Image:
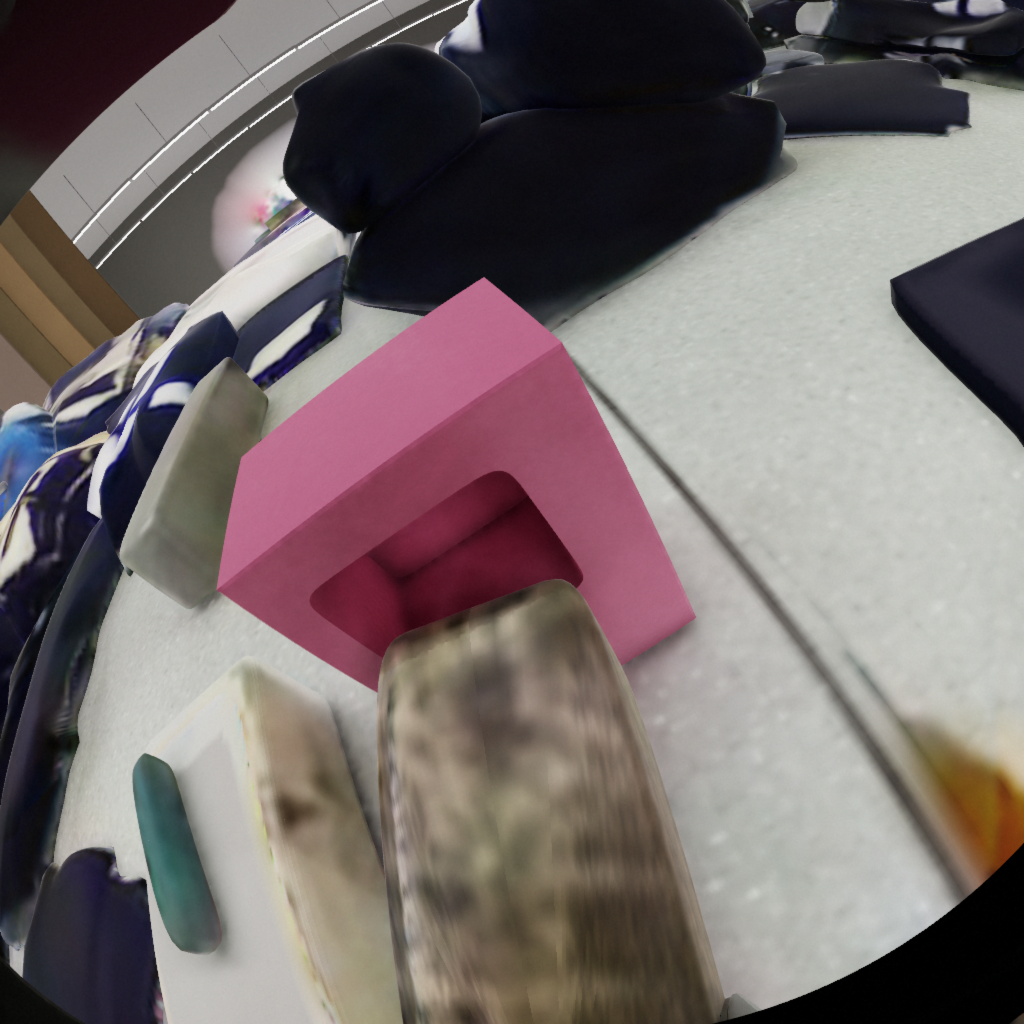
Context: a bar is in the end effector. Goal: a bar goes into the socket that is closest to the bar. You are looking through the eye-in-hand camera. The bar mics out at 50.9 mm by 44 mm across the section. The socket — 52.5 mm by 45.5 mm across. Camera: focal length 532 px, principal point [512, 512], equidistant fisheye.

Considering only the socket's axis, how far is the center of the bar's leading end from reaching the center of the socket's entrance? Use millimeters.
3.8 mm

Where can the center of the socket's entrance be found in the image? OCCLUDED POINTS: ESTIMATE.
[454, 591]

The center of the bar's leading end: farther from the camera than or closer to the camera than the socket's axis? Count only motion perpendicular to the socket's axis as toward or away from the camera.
Farther

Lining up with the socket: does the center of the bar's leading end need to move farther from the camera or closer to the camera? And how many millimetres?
Closer, 17.1 mm

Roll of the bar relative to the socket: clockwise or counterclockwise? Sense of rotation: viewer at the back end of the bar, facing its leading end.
Clockwise

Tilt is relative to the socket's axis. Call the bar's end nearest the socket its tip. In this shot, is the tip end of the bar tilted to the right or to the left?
It's tilted to the right.

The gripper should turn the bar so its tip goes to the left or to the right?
So the tip goes to the left.

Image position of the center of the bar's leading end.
[502, 637]

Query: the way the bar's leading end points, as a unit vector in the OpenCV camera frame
[-0.16, -0.69, 0.70]

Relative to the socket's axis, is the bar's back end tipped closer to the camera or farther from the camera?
Farther

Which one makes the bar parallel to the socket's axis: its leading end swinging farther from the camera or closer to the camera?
Farther

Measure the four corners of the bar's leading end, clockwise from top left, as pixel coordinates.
[391, 631], [557, 568], [599, 640], [460, 688]

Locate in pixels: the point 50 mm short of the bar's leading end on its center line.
[541, 838]

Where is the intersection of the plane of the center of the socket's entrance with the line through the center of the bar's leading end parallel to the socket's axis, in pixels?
[497, 626]

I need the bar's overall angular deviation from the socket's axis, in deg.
10°
